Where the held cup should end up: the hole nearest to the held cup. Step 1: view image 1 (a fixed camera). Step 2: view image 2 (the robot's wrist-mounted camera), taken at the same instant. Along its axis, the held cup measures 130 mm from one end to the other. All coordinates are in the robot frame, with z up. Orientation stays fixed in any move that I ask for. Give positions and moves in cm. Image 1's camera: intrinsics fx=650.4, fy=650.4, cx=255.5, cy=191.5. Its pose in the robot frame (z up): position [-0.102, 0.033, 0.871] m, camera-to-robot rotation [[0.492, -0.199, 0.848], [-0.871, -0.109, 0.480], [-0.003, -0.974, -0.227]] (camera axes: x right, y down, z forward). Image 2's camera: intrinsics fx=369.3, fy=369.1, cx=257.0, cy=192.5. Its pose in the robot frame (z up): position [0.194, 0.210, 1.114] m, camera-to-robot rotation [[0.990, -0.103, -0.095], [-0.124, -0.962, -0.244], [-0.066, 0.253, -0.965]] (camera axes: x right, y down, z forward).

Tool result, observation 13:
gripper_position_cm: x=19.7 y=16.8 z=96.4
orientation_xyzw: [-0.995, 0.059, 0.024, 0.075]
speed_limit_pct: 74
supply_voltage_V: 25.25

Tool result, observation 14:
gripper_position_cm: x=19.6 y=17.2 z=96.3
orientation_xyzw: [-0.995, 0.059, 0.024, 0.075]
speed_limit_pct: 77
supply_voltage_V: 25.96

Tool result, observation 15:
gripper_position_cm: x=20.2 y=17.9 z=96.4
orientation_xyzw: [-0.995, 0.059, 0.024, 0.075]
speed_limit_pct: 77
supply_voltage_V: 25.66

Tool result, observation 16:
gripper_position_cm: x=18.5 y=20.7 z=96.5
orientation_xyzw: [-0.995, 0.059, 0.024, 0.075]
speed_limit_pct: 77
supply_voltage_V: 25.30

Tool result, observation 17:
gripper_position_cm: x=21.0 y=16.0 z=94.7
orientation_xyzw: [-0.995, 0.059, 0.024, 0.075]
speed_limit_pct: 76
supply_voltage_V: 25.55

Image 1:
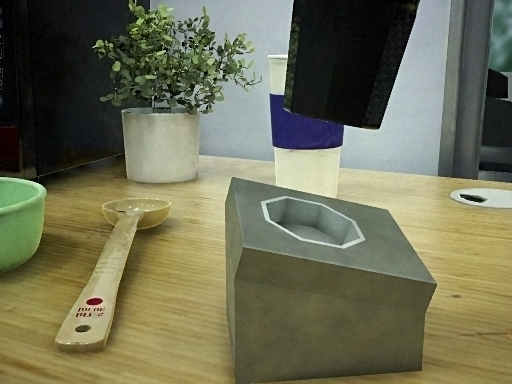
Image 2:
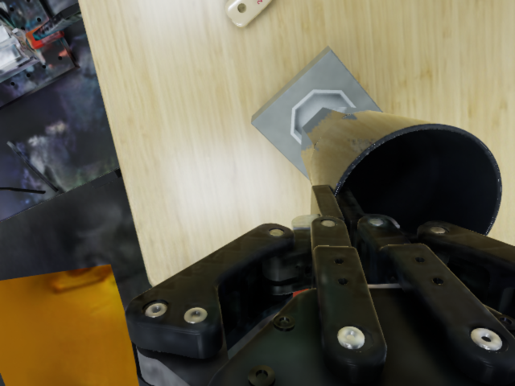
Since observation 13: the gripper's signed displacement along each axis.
x=1.3 y=-0.8 z=-1.7

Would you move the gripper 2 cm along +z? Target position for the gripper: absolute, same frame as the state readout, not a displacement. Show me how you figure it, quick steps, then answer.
Now at x=21.0 y=16.0 z=94.7
Move by x=0.0 y=0.0 z=2.0
x: 21.0 + 0.0 = 21.0
y: 16.0 + 0.0 = 16.0
z: 94.7 + 2.0 = 96.7
Final answer: x=21.0 y=16.0 z=96.7

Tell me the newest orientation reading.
[-0.995, 0.059, 0.024, 0.075]
